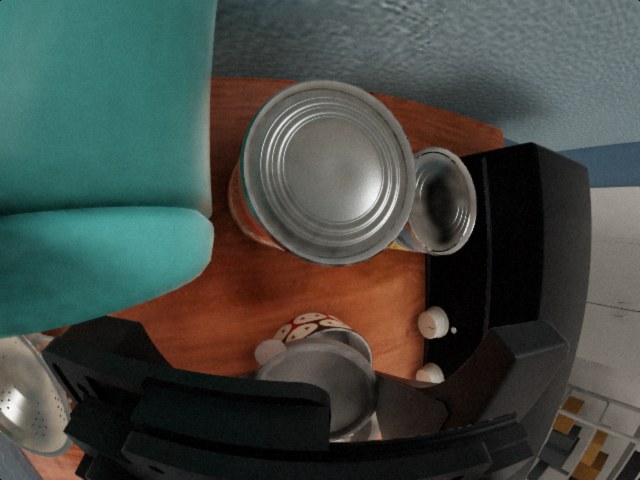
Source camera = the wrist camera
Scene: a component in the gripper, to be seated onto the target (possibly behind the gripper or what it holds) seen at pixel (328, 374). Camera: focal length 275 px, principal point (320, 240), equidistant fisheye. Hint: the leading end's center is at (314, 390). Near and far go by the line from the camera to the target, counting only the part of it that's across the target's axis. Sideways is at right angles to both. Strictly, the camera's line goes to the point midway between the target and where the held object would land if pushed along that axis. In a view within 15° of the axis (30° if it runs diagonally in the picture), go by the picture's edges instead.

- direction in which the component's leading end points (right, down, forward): [0.01, -0.05, 1.00]
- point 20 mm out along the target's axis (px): (343, 390)
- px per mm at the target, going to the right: 1.6
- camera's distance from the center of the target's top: 17.4 cm
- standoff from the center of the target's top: 15.6 mm
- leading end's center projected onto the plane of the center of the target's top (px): (305, 377)

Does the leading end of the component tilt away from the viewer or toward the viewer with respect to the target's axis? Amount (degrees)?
away, 11.6°

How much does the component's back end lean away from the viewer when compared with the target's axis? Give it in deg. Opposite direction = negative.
-11.6

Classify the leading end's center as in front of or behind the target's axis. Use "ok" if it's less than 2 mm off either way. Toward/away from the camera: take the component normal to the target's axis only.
in front

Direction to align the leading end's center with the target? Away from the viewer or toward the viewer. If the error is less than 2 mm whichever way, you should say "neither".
away

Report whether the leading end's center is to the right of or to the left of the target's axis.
left

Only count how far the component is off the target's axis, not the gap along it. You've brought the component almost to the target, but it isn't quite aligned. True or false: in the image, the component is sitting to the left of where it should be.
True

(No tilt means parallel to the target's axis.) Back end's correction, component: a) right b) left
a

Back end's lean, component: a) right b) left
b
